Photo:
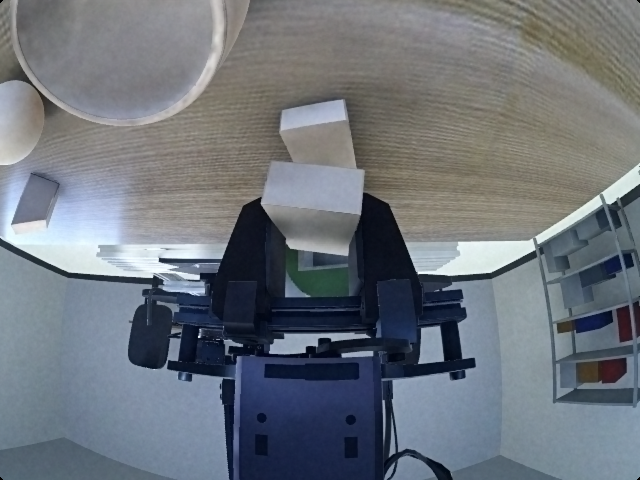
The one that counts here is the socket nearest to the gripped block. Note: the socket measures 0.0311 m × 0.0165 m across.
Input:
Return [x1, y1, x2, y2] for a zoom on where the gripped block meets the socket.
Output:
[210, 130, 380, 300]
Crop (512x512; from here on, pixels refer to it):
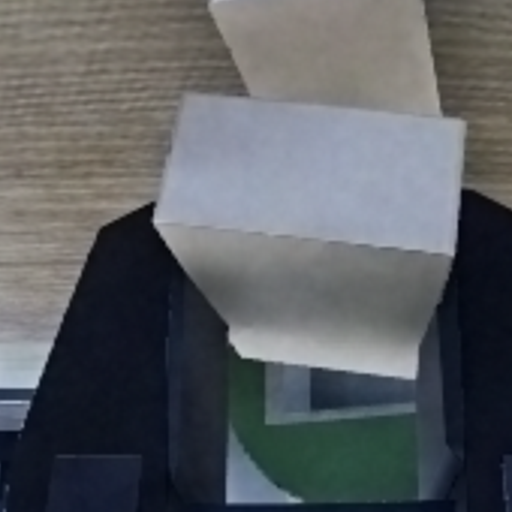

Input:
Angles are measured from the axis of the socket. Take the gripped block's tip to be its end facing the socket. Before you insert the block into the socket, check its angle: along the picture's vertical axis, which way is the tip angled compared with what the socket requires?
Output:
Up

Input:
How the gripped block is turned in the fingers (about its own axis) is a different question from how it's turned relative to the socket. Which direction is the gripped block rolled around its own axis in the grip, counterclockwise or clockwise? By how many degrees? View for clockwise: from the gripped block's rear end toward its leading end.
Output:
9° clockwise

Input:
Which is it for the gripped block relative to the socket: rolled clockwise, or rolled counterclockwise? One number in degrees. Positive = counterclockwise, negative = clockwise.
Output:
-10

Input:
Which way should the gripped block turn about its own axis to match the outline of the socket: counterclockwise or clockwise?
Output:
counterclockwise

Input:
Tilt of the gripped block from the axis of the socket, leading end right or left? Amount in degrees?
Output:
11° left

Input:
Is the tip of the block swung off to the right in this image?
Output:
No.
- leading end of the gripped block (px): (334, 325)
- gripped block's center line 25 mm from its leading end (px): (326, 278)
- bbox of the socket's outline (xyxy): [284, 315, 447, 413]
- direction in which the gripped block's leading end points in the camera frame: [0.05, 0.25, 0.97]
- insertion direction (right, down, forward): [0.24, 0.35, 0.91]
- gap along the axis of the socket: 0.0211 m
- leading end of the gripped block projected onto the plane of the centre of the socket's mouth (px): (360, 365)
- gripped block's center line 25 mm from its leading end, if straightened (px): (292, 261)
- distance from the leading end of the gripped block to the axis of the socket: 0.0005 m
